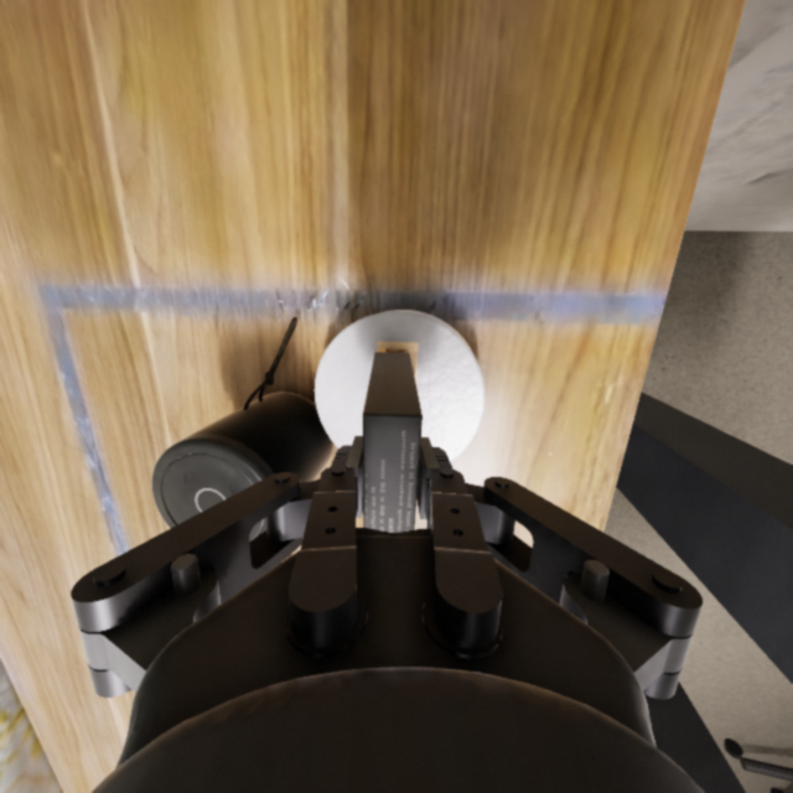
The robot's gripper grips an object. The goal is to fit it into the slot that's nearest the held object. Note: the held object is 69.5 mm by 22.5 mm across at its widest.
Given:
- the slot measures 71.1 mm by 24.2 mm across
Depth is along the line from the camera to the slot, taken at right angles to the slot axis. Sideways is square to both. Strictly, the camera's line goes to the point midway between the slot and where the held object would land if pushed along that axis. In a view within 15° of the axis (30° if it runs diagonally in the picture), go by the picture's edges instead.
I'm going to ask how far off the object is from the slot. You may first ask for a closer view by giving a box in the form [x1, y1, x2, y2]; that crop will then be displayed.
[270, 300, 540, 570]
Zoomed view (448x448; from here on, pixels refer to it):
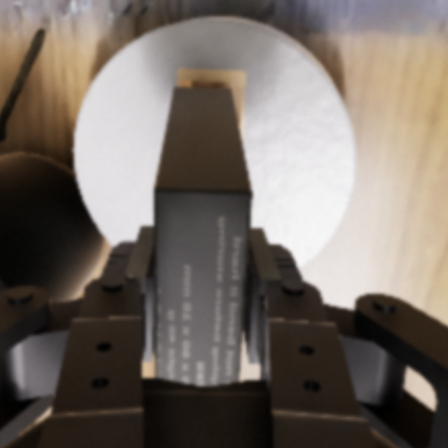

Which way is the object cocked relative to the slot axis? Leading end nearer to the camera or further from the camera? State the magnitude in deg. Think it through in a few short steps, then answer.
Leading end at [200, 170]
50 mm back along its center line: [199, 231]
If it were straight, that would be at [174, 218]
The difference has a component of 1.6 px further from the camera
At about 2.83 px/mm, that's 1.6 / 2.83 = 0.6 mm
Its back end leans asin(0.6 / 50) = 1° that way, so its leading end points nearer to the camera
Answer: 1 degree nearer

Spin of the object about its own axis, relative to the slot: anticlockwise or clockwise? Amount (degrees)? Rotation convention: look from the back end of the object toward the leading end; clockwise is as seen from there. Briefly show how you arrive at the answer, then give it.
Across its leading end, its midline runs from [172, 169] to [228, 170]
Matched to the slot, that would run from [172, 170] to [228, 170]
So it's rolled about 1° clockwise
Answer: 1 degree clockwise
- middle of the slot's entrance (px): [209, 167]
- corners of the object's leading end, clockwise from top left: [173, 86], [232, 87], [224, 244], [172, 243]
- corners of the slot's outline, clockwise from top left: [181, 80], [241, 82], [236, 246], [181, 242]
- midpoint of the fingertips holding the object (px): [201, 266]
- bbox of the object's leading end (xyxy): [172, 86, 232, 244]
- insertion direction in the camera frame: [0.15, -0.29, 0.95]
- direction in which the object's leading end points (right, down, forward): [-0.01, -0.38, 0.93]

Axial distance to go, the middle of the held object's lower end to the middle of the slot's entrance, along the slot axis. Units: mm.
Can't tell exactly at this size: probably 0 to 9 mm. A closer look would help.
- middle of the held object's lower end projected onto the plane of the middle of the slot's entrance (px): [202, 166]
